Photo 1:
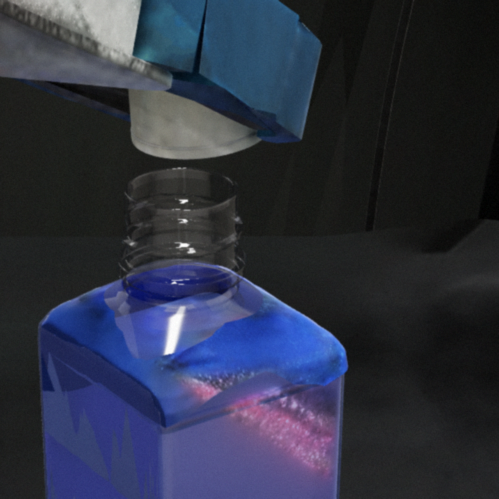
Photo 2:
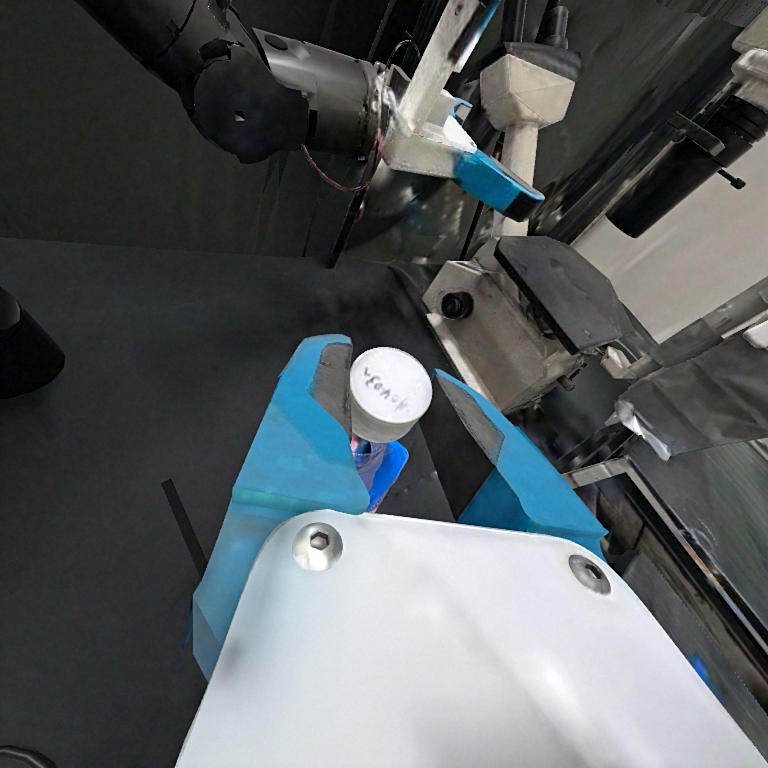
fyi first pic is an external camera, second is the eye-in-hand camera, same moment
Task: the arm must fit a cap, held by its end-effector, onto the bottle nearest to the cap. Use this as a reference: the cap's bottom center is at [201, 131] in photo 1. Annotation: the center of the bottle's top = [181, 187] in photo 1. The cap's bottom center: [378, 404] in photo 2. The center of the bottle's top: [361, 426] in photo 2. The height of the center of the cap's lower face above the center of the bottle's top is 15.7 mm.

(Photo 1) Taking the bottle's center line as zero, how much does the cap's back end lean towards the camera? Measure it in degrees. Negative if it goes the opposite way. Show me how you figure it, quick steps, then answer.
Bottom at [201, 131]
10 mm back along its center line: [198, 99]
If it were straight, that would be at [201, 99]
The difference has a component of 0.2 px nearer to the camera
At about 1.17 px/mm, that's 0.2 / 1.17 = 0.2 mm
Its back end leans asin(0.2 / 10) = 1° that way, so its bottom points further from the camera
=> 1

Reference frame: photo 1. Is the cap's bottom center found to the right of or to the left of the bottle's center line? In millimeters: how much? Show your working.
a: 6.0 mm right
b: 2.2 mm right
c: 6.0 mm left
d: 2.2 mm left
Bottom at [201, 131], bottle at [181, 187]
Gap along the axis ≈ 15.7 mm
Pushed straight on, it lands at [201, 181]
Its miss has a component of 20.6 px to the right
Scale that way ≈ 3.41 px/mm
Offset = 20.6 / 3.41 = 6.0 mm
=> a

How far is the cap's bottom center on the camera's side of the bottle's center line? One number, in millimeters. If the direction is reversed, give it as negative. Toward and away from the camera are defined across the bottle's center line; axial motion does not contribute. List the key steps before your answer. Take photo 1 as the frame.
Photo 1: bottom at [201, 131], bottle at [181, 187]
Photo 2: bottom at [378, 404], bottle at [361, 426]
Let g be the gap along the axis, d the offset away from photo 1's camera, and s the offset to the right in photo 1
s ≈ 6.0 mm
In photo 1 it looks 16.0 mm out along the axis: 0.92 g + 0.38 d = 16.0
In photo 2 it looks 0.2 mm across the axis (right is positive): -0.81 d + 0.58 s = 0.2
Solving: g = 15.7 mm, d = 4.0 mm
=> -4.0
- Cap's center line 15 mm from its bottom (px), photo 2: [387, 391]
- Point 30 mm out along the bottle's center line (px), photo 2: [381, 400]
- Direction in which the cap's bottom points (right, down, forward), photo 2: [-0.28, 0.47, 0.84]
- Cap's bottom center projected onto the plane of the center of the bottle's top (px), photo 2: [369, 416]

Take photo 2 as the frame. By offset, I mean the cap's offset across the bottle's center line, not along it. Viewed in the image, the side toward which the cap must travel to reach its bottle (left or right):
Left

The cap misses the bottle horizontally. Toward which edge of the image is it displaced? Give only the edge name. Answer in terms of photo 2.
right
